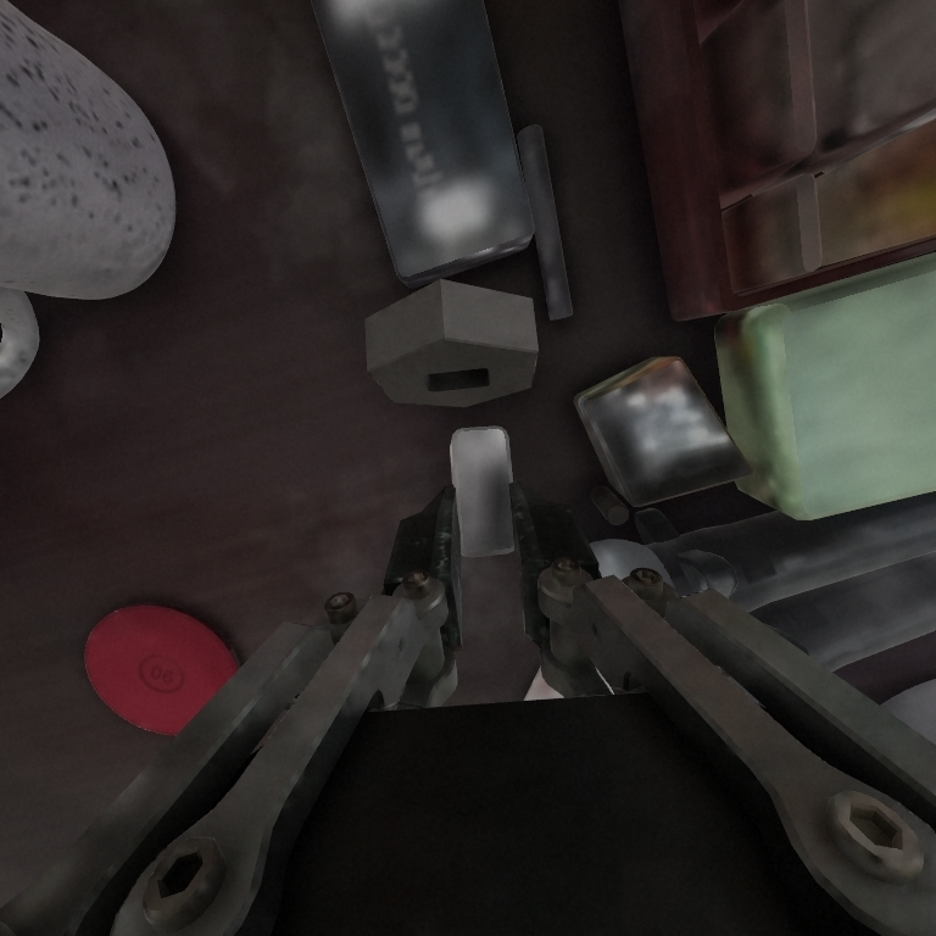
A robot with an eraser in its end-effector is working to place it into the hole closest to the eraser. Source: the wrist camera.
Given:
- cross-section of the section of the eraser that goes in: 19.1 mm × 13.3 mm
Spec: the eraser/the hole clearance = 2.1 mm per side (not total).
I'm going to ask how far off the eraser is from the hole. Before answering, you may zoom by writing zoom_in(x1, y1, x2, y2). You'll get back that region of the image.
zoom_in(350, 320, 620, 590)
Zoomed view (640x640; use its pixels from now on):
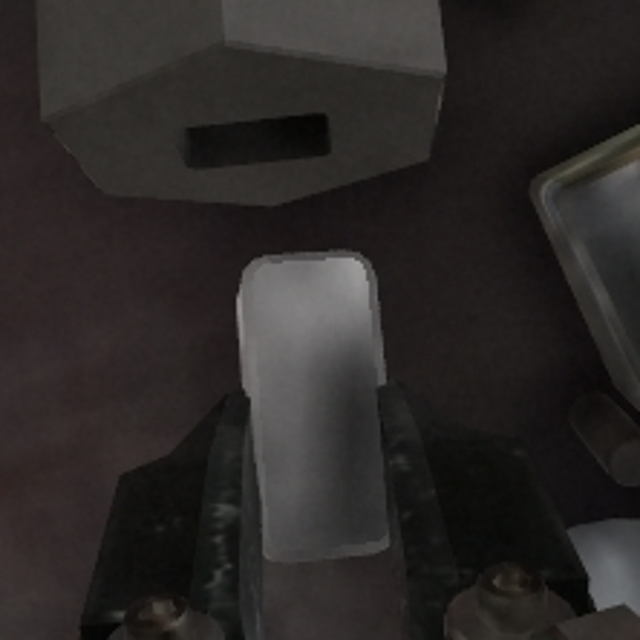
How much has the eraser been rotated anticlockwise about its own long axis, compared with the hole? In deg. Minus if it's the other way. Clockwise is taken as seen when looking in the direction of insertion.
-10
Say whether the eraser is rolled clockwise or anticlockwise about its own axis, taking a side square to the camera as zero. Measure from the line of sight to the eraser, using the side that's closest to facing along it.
Clockwise
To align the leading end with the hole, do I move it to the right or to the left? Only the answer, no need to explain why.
Left
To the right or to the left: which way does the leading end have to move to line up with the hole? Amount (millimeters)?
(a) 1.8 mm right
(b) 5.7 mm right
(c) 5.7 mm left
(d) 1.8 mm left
c
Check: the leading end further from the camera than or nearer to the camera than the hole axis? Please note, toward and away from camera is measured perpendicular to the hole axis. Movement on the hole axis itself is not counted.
Nearer
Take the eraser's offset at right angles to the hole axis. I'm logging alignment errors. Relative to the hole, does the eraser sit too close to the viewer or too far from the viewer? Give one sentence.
It sits too close to the viewer.
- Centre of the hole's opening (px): (254, 143)
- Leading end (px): (302, 262)
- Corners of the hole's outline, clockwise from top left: (167, 129), (328, 111), (331, 155), (188, 171)
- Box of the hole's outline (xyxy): [167, 111, 331, 171]
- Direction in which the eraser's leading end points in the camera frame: [-0.08, -0.98, 0.18]
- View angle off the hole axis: 68°
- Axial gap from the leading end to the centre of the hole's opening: 20.3 mm
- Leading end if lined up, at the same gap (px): (264, 272)
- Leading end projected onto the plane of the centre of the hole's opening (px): (290, 129)
